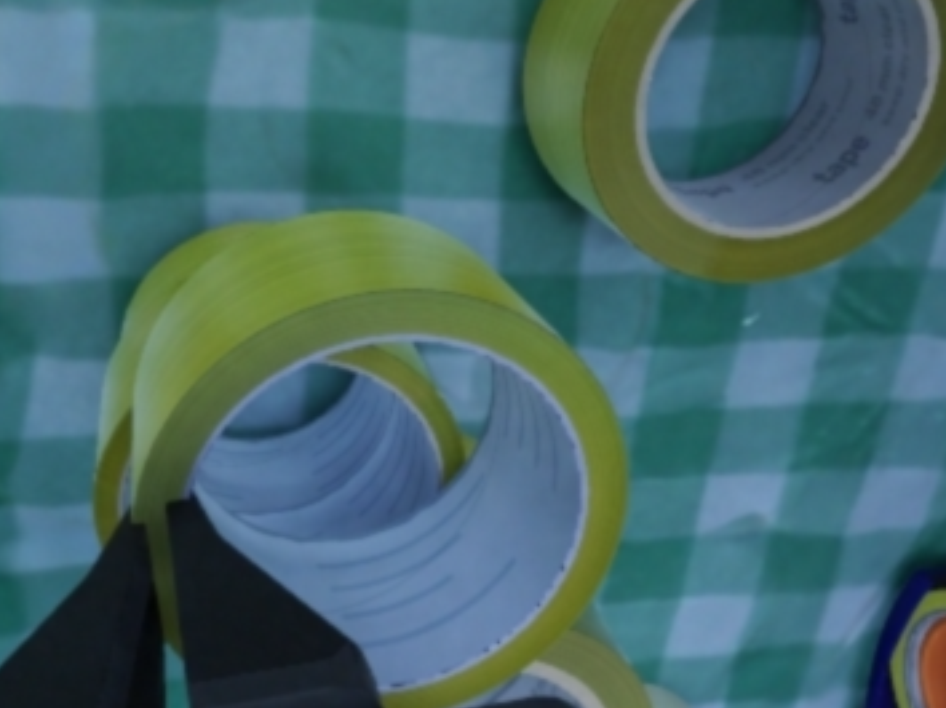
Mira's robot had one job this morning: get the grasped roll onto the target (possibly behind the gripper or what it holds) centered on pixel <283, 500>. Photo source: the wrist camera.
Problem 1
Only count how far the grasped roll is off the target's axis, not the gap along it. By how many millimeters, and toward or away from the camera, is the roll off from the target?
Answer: 25.4 mm toward the camera.
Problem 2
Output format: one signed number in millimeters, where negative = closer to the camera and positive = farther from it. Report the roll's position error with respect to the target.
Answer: -25.4
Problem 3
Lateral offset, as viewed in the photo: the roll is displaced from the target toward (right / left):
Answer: Right
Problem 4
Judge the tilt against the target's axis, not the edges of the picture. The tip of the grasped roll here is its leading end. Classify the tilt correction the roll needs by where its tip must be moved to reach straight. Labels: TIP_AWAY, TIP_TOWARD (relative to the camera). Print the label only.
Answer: TIP_TOWARD
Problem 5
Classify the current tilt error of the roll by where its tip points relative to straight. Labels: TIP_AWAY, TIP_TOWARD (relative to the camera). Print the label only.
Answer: TIP_AWAY
